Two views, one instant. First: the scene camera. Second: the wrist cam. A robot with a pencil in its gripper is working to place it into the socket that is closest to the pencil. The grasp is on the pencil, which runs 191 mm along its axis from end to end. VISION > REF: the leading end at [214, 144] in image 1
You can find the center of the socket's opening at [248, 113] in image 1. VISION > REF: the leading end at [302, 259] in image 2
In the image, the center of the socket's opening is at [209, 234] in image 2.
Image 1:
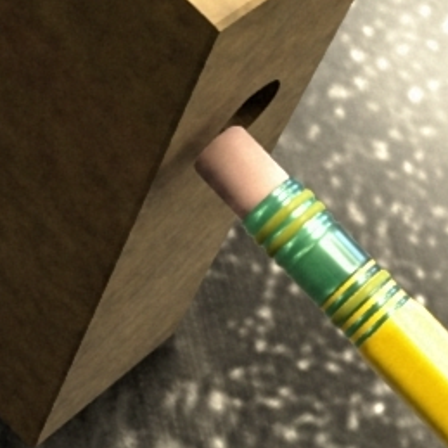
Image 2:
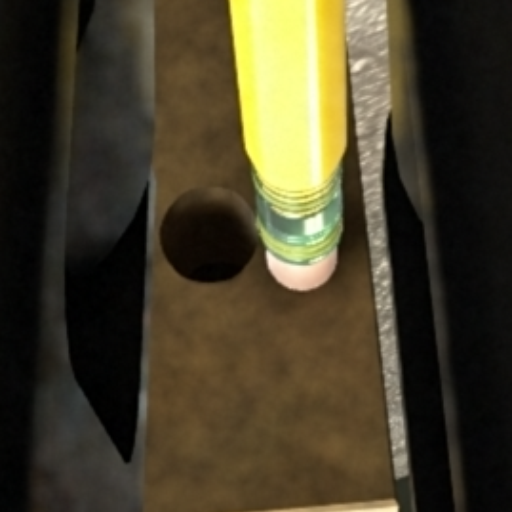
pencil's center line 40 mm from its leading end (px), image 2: [290, 57]
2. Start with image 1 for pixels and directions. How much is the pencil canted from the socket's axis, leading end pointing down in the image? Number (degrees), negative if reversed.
-3
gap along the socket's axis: 2 mm
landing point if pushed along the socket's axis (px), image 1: [203, 133]
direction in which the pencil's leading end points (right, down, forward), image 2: [0.03, 0.52, 0.85]
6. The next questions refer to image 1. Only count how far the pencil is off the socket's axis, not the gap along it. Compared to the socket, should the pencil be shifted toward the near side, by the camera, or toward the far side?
Toward the far side, 8 mm.
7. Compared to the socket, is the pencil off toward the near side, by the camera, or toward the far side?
Toward the near side, 8 mm.
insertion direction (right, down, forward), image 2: [0.02, 0.45, 0.89]
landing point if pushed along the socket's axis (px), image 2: [302, 264]
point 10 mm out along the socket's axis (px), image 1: [319, 181]
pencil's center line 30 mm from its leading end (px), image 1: [428, 370]
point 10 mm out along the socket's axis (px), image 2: [203, 199]
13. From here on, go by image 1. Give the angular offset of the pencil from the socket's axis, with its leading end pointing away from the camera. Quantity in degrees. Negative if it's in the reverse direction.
-4
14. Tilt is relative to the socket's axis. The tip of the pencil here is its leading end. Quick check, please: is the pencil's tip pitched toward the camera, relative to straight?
Yes
